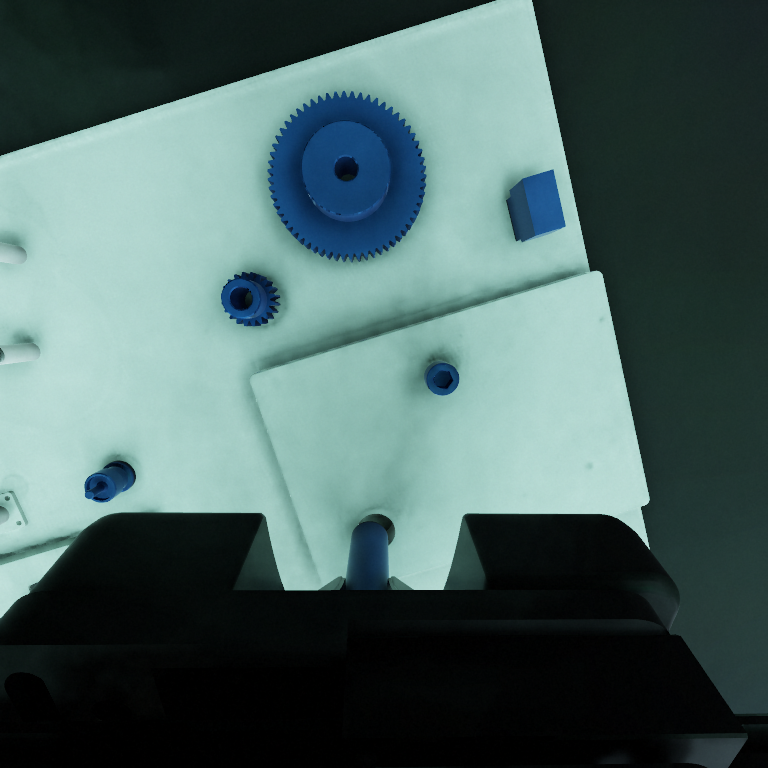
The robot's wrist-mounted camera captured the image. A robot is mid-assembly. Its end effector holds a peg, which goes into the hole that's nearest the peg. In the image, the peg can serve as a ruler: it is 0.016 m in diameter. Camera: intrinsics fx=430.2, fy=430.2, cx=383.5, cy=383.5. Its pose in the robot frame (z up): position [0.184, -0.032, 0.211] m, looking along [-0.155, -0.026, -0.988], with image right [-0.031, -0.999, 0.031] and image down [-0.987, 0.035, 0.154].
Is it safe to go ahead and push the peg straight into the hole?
No. Shift the peg 3 mm right and 2 mm closer to the camera. Then push it straight in.
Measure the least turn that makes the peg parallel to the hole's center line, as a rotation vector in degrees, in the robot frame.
[1, 0, 0]
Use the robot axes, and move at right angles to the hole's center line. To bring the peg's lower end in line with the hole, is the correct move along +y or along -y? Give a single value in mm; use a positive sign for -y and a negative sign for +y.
3
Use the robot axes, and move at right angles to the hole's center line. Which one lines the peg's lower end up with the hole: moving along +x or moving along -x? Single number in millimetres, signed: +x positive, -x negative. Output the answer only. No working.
2
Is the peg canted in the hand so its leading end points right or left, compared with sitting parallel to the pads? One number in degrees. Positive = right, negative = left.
1.3
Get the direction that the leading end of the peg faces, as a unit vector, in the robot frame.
[-0.01, -0.02, -1.00]
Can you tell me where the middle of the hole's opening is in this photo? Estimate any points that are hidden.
(375, 532)
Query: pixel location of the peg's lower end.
(369, 537)
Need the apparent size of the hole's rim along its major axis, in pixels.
38
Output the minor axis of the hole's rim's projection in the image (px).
36
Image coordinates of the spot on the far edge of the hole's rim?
(376, 550)
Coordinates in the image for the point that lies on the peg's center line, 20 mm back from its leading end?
(368, 563)
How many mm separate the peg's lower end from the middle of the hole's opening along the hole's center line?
1 mm
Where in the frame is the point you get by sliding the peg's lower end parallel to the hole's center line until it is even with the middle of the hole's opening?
(369, 536)
